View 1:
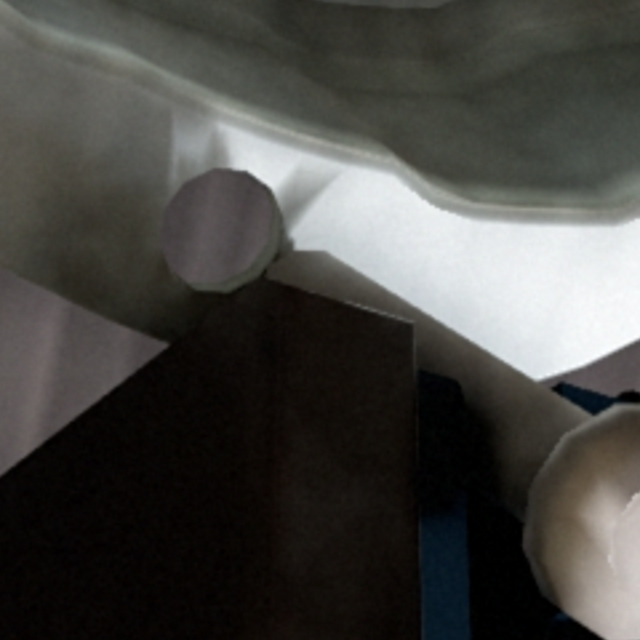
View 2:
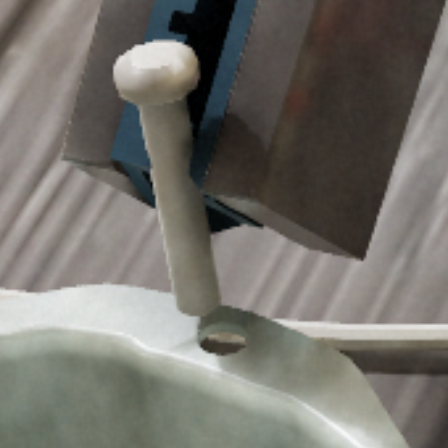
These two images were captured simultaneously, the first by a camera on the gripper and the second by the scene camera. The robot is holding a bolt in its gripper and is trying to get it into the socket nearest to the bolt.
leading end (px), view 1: (297, 299)
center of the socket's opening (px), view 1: (220, 230)
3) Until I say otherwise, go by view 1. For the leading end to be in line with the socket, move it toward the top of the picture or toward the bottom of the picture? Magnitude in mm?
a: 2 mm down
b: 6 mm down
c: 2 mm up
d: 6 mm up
c
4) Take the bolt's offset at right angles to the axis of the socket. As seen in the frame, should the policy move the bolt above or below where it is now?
Above
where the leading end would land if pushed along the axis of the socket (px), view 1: (282, 286)
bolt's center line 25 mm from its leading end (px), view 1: (629, 516)
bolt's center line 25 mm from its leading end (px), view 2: (158, 79)
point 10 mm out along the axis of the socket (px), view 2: (218, 250)
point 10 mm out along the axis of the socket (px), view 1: (310, 307)
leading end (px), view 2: (199, 306)
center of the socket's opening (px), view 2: (223, 338)
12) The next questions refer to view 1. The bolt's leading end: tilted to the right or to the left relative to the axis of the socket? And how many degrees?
left, 5°
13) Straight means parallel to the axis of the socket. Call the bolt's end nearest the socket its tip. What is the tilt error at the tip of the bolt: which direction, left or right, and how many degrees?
Left, 5°
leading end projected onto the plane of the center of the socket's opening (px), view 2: (200, 321)
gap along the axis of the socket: 2 mm
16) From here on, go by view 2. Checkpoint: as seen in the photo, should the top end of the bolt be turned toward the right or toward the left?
right
